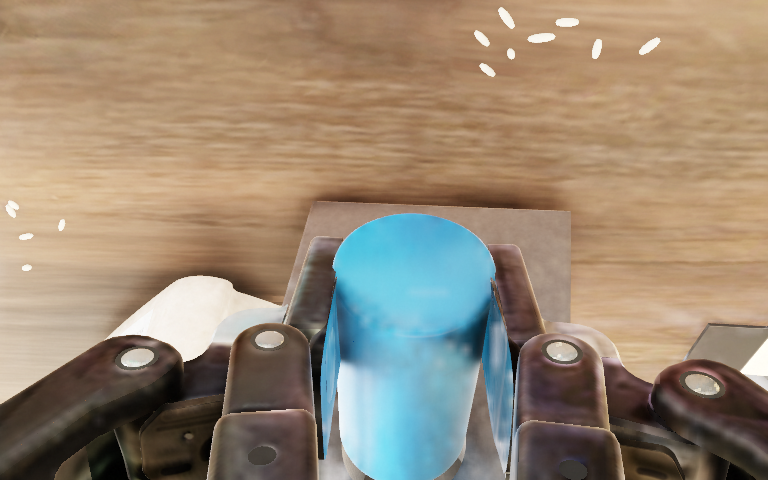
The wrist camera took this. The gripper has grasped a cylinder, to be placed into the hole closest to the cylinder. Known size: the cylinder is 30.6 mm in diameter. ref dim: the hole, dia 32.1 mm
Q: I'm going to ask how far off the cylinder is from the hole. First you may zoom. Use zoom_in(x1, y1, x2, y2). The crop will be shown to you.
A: zoom_in(270, 110, 640, 480)
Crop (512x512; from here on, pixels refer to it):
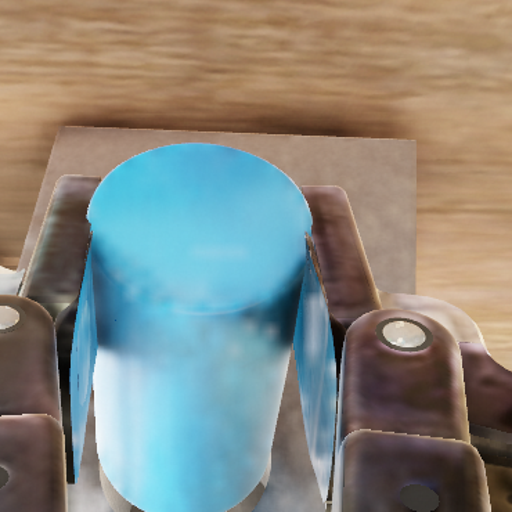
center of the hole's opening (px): (184, 458)
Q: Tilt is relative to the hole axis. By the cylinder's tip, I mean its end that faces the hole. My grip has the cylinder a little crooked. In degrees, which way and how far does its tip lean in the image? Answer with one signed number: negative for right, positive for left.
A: 9.1°
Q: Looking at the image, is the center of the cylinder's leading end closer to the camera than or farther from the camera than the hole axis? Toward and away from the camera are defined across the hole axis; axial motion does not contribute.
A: closer
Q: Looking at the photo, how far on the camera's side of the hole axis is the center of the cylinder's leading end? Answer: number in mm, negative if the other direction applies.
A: 2
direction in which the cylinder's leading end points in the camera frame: [-0.02, 0.69, 0.73]
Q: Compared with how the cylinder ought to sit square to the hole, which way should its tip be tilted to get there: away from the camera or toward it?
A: Away from the camera
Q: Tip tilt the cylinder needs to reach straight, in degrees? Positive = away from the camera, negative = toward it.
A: +2.6°
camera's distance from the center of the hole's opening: 19.6 cm
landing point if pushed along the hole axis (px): (190, 467)
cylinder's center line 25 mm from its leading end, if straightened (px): (167, 372)
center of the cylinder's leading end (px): (183, 439)
